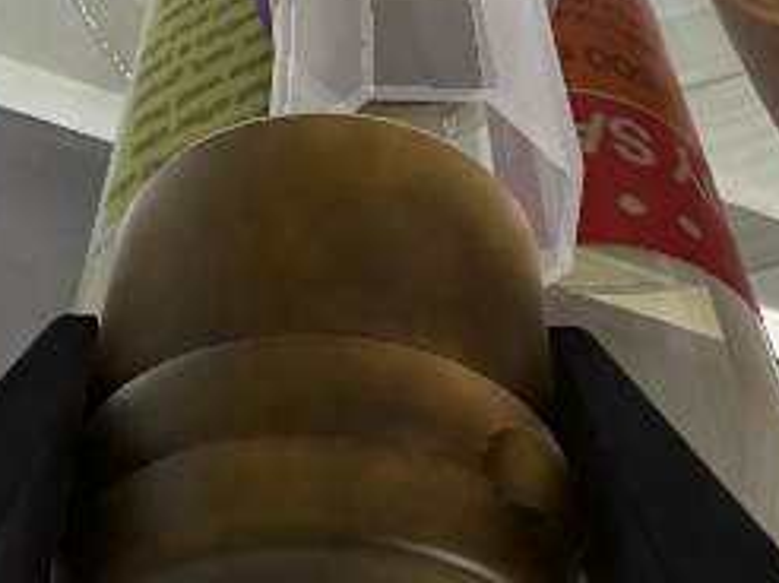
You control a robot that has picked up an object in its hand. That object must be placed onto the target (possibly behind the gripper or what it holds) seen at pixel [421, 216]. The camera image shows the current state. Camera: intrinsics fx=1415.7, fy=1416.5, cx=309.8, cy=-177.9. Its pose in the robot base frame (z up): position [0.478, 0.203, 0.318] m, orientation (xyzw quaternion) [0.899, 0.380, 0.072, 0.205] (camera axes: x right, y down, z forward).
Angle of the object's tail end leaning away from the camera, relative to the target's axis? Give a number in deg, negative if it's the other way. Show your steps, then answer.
Leading end at x=326, y=263
20 mm back along its center line: x=319, y=492
If it were straight, that would be at x=321, y=471
The difference has a component of 23.1 px away from the camera
At about 10.41 px/mm, that's 23.1 / 10.41 = 2.2 mm
Its tail end leans asin(2.2 / 20) = 6° that way, so its leading end points towards the camera
Answer: 6

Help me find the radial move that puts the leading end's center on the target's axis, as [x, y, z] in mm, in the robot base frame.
[6.1, 5.2, 0.0]

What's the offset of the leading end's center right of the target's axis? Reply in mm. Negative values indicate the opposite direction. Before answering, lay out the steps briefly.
Leading end at x=326, y=263, target at x=421, y=216
Gap along the axis ≈ 6.7 mm
Pushed straight on, it lands at x=327, y=208
Its miss has a component of 93.5 px left
Scale that way ≈ 11.76 px/mm
Offset = 93.5 / 11.76 = 8.0 mm
Answer: -8.0

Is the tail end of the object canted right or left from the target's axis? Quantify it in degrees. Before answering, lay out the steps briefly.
Leading end at x=326, y=263
20 mm back along its center line: x=319, y=492
If it were straight, that would be at x=321, y=471
The difference has a component of 3.6 px left
At about 14.62 px/mm, that's 3.6 / 14.62 = 0.2 mm
Its tail end leans asin(0.2 / 20) = 1° that way, so its leading end points right
Answer: 1° left

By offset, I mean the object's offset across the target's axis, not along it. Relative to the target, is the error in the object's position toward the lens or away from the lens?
Toward the lens

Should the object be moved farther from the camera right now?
Yes

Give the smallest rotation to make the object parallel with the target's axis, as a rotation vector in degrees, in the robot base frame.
[-5, -4, 0]

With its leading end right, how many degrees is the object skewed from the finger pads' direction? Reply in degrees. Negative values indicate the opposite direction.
1

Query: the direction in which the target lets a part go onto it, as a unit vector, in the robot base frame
[0.00, 0.00, -1.00]

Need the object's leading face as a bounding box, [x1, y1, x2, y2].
[117, 105, 538, 398]

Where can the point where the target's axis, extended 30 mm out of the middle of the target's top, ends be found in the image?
x=441, y=523

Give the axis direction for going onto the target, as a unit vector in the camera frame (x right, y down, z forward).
[0.03, -0.42, 0.91]

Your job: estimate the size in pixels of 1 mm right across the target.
11.8

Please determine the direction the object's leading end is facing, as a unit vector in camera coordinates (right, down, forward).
[0.03, -0.52, 0.85]

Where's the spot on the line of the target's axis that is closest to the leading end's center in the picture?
x=425, y=272

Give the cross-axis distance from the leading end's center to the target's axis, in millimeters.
8.0
